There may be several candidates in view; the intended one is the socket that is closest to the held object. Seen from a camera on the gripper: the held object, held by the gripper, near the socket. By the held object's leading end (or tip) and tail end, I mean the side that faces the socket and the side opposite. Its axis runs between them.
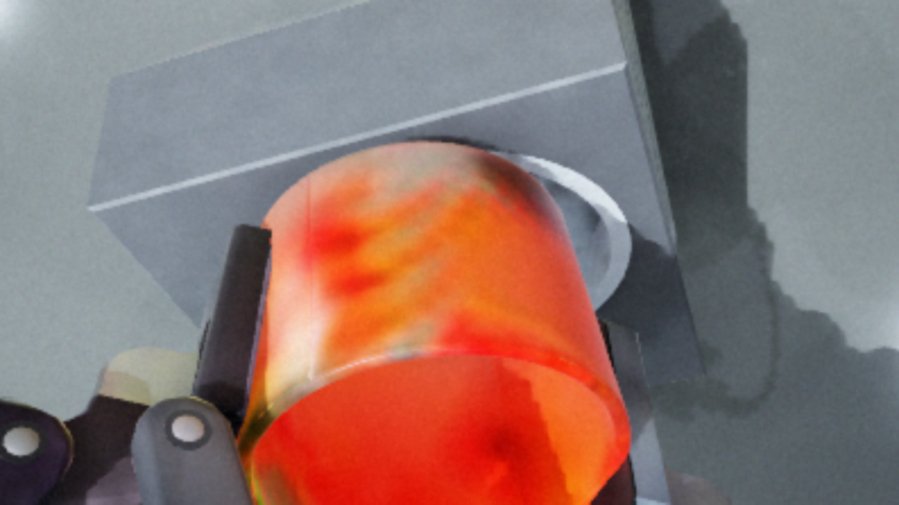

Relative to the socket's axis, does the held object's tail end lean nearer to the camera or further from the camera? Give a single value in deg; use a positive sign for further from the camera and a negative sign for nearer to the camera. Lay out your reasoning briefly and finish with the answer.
Leading end at (409, 252)
30 mm back along its center line: (428, 396)
If it were straight, that would be at (418, 408)
The difference has a component of 9.9 px nearer to the camera
At about 3.31 px/mm, that's 9.9 / 3.31 = 3.0 mm
Its tail end leans asin(3.0 / 30) = 6° that way, so its leading end points further from the camera
So: -6
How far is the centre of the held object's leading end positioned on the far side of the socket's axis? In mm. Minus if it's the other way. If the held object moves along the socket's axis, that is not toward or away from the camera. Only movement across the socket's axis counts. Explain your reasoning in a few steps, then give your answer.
Leading end at (409, 252), socket at (458, 267)
Gap along the axis ≈ 5.5 mm
Pushed straight in, it lands at (408, 227)
Its miss has a component of 43.5 px nearer to the camera
Scale that way ≈ 3.41 px/mm
Offset = 43.5 / 3.41 = 12.8 mm
So: -12.8
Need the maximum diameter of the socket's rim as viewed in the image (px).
307 px
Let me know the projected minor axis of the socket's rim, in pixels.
182 px
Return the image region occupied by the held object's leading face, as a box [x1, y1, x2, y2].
[254, 136, 561, 348]
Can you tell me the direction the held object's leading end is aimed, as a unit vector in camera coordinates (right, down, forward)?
[-0.11, -0.68, 0.73]
